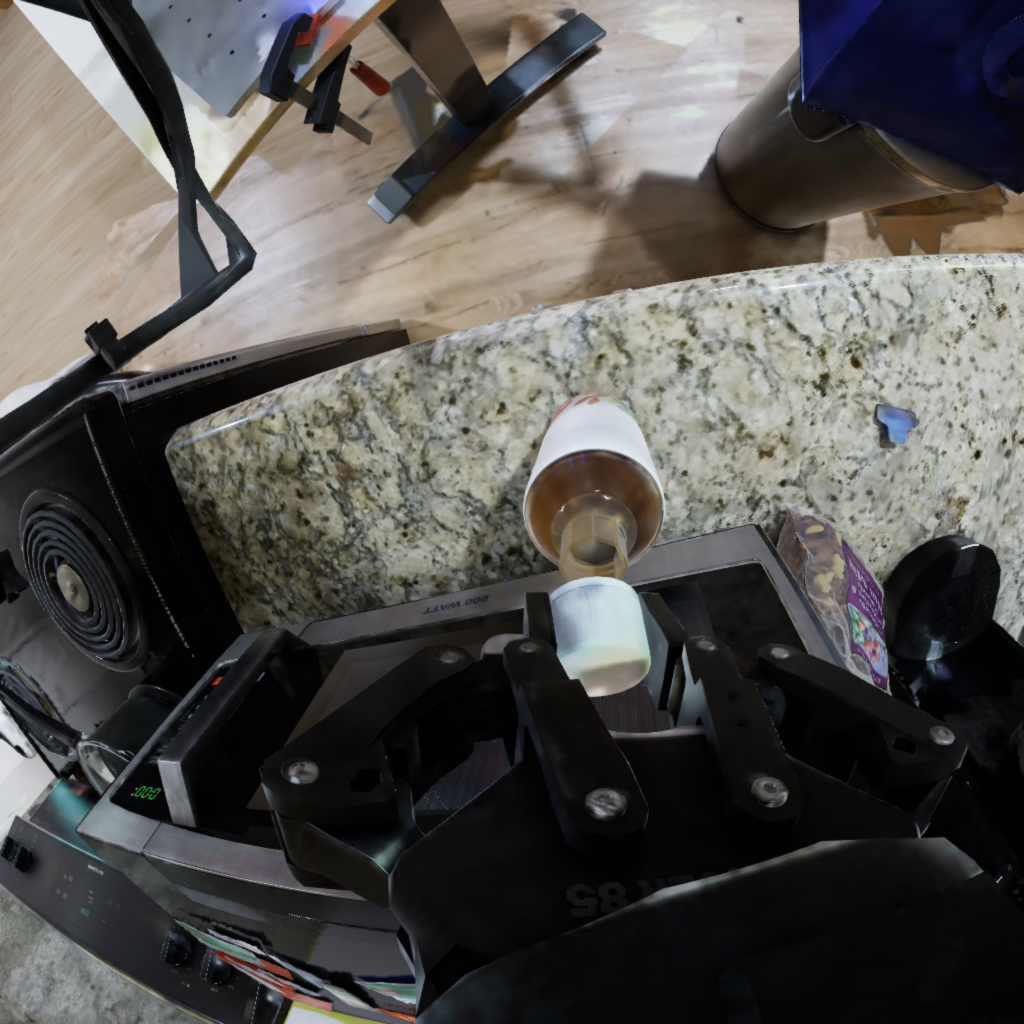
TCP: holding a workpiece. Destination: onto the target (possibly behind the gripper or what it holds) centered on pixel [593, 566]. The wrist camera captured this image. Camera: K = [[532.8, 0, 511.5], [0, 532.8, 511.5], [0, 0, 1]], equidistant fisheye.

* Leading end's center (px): (592, 608)
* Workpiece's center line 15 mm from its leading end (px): (596, 647)
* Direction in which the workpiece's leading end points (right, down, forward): [0.01, -0.66, 0.75]
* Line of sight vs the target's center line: 29°
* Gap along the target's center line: 27.9 mm
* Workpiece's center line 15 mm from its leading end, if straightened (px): (591, 636)
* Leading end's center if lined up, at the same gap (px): (593, 608)

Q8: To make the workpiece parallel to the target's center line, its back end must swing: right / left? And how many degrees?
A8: 5° left

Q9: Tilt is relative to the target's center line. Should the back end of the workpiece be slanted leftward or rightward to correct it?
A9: It should be slanted leftward.

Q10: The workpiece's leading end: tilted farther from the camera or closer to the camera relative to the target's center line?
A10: Closer
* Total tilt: 20°
